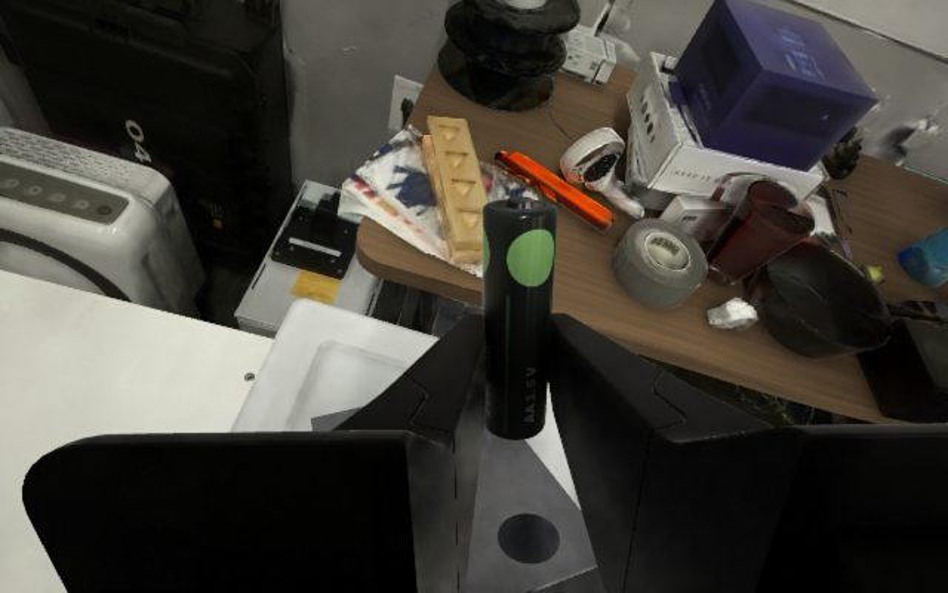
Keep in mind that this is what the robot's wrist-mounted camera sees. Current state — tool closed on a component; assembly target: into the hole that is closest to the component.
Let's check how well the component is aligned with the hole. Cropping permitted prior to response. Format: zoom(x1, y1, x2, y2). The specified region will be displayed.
zoom(210, 83, 720, 593)
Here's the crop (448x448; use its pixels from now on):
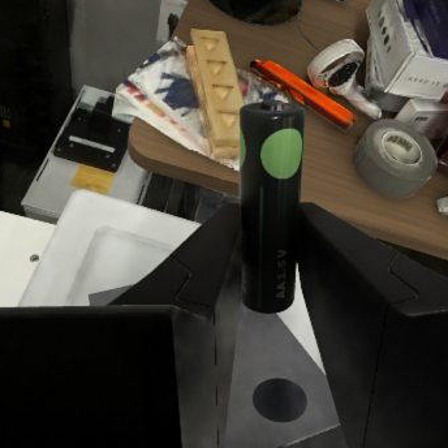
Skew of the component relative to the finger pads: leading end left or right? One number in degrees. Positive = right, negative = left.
0
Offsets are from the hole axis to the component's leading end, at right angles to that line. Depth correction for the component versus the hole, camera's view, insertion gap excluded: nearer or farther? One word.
nearer
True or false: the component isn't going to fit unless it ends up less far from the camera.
True
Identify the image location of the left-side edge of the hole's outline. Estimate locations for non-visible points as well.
[252, 396]
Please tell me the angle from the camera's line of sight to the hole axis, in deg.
43 degrees
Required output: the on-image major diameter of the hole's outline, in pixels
55 px
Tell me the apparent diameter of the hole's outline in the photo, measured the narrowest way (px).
44 px
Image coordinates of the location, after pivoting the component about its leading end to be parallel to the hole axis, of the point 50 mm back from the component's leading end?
[271, 104]
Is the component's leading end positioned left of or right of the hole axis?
left
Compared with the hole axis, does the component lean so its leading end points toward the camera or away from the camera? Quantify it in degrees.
0 degrees
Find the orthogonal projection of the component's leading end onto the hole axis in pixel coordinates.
[283, 307]
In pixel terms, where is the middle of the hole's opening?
[279, 399]
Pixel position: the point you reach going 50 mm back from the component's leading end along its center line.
[271, 104]
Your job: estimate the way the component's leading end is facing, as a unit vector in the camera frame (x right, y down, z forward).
[0.01, 0.93, 0.37]
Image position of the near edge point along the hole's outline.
[279, 422]
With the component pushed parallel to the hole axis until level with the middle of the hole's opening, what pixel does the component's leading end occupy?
[264, 388]
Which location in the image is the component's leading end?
[266, 298]
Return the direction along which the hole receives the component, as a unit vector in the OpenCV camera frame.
[0.01, 0.93, 0.37]
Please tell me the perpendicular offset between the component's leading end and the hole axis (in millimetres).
5 mm
